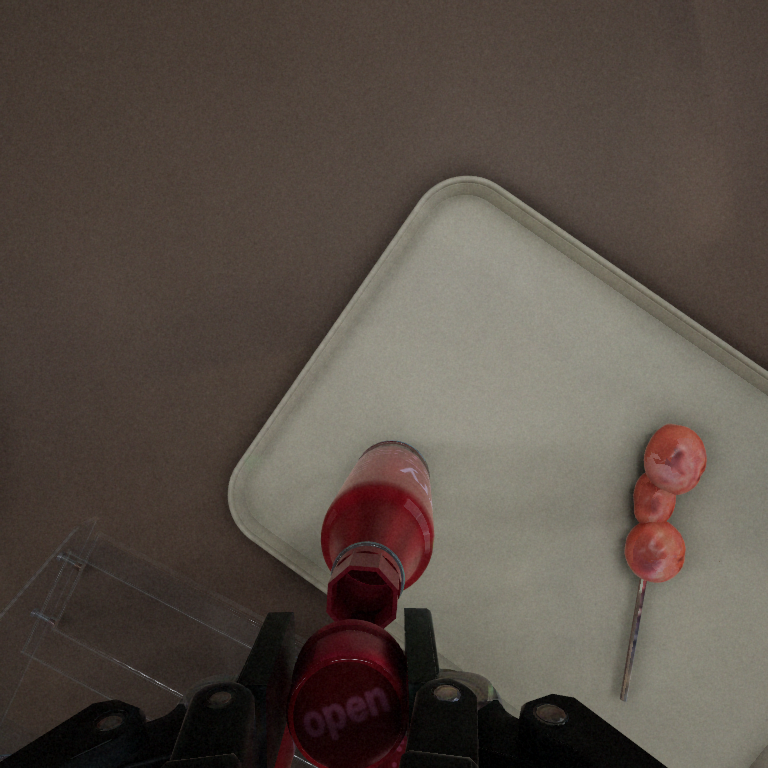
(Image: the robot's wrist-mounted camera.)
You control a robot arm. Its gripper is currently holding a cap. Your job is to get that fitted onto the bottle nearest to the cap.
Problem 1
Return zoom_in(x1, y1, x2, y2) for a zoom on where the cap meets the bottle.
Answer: zoom_in(250, 468, 550, 768)
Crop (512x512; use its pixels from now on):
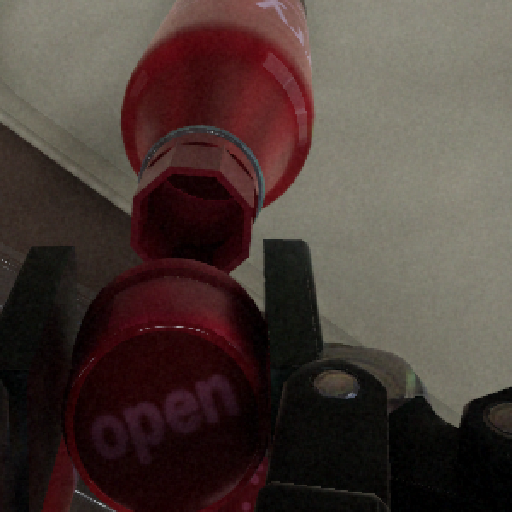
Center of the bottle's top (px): x=190, y=227
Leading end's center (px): x=173, y=356
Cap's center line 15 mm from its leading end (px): x=167, y=412
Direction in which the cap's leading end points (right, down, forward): [-0.01, 0.01, 1.00]
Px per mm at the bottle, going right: 5.4
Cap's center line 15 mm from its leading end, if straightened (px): x=159, y=418
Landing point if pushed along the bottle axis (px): x=197, y=246

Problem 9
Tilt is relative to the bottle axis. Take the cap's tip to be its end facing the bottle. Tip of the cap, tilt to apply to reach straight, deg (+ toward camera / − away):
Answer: 4°

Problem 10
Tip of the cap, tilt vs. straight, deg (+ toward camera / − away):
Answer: -4°

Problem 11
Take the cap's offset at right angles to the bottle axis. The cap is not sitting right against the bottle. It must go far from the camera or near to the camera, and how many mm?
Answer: Near to the camera, by 3.3 mm.

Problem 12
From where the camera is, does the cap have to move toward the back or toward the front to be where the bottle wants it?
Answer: front

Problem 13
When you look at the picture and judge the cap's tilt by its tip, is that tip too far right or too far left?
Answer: The tip is too far left.

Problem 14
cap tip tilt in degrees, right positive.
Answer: -3
